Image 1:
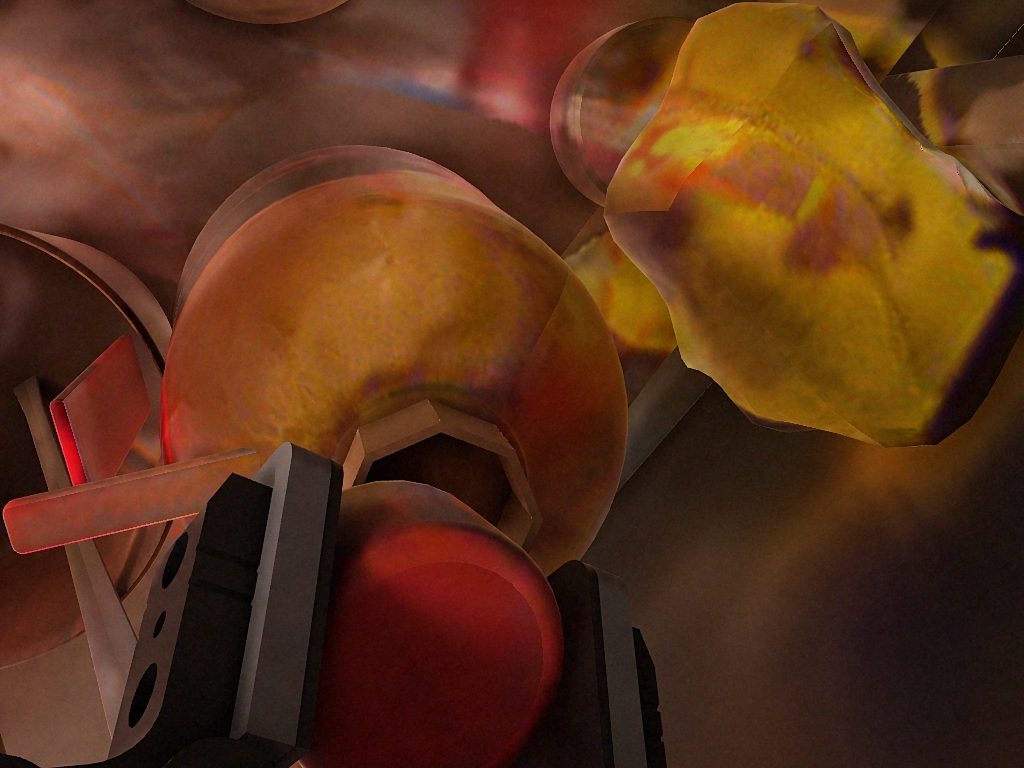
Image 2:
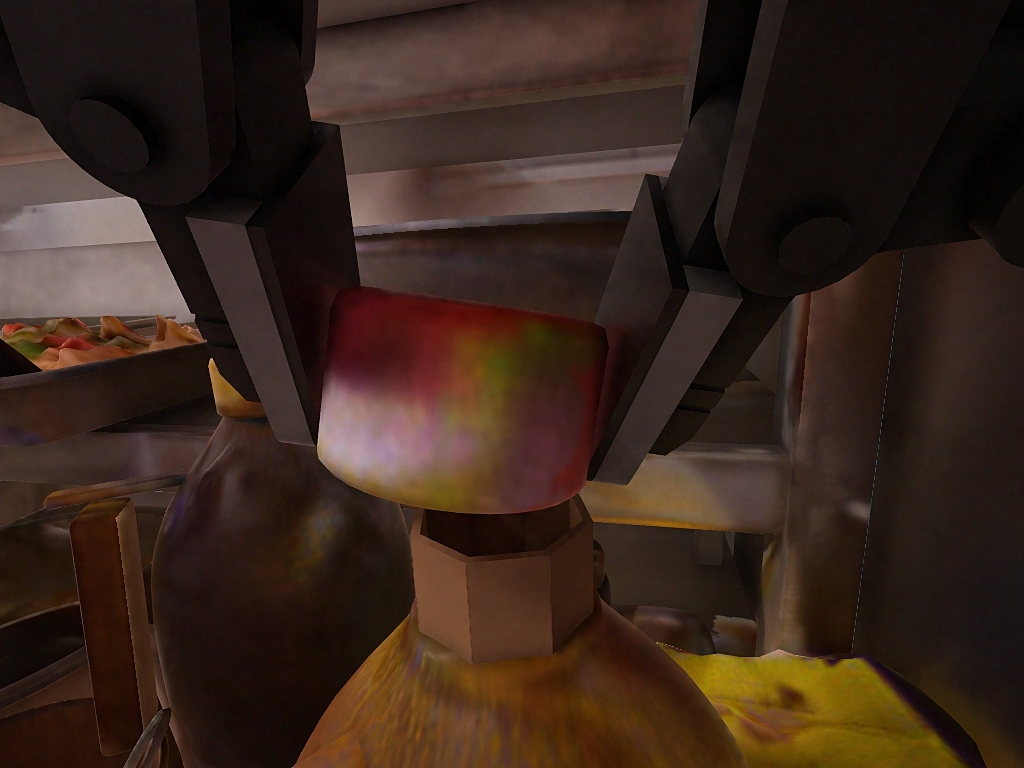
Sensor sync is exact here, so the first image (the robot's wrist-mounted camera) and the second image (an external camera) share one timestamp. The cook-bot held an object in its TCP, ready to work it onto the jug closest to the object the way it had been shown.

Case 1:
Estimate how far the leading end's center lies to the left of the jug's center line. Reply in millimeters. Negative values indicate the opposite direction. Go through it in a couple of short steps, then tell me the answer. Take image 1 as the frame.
Leading end at (379,608), jug at (440,524)
Gap along the axis ≈ 12.9 mm
Pushed straight on, it lands at (372,574)
Its miss has a component of 79.4 px left
Scale that way ≈ 6.99 px/mm
Offset = 79.4 / 6.99 = 11.4 mm
So: 11.4

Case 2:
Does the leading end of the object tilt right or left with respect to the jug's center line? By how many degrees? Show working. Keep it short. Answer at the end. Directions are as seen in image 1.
Leading end at (379,608)
20 mm back along its center line: (429,670)
If it were straight, that would be at (392,673)
The difference has a component of 36.4 px right
At about 8.69 px/mm, that's 36.4 / 8.69 = 4.2 mm
Its rear end leans asin(4.2 / 20) = 12° that way, so its leading end points left
So: 12 degrees left

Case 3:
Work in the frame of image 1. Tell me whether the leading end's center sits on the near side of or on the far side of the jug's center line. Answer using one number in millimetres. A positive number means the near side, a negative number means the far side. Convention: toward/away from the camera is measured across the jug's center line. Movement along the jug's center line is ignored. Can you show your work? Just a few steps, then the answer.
Image 1: leading end at (379,608), jug at (440,524)
Image 2: leading end at (454,464), jug at (500,510)
Let g be the gap along the axis, d the offset away from image 1's camera, and s the offset to the right in image 1
s ≈ -11.4 mm
In image 1 it looks 7.0 mm out along the axis: 0.33 g + 0.94 d + 0.1 s = 7.0
In image 2 it looks 6.5 mm out along the axis: 0.89 g - 0.35 d + 0.3 s = 6.5
Solving: g = 12.8 mm, d = 4.2 mm
So: -4.2

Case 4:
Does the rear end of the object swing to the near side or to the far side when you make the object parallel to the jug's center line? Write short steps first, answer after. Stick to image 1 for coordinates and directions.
Leading end at (379,608)
20 mm back along its center line: (429,670)
If it were straight, that would be at (392,673)
The difference has a component of 10.9 px to the far side
At about 7.92 px/mm, that's 10.9 / 7.92 = 1.4 mm
Its rear end leans asin(1.4 / 20) = 4° that way, so its leading end points to the near side
So: near side
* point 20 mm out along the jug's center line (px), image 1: (460,572)
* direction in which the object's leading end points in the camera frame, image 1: [-0.40, -0.19, 0.90]
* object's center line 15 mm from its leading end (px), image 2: (470,356)
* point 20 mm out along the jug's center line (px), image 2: (493,392)
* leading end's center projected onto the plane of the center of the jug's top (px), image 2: (461,548)

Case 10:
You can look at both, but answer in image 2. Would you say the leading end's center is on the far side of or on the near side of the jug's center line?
near side
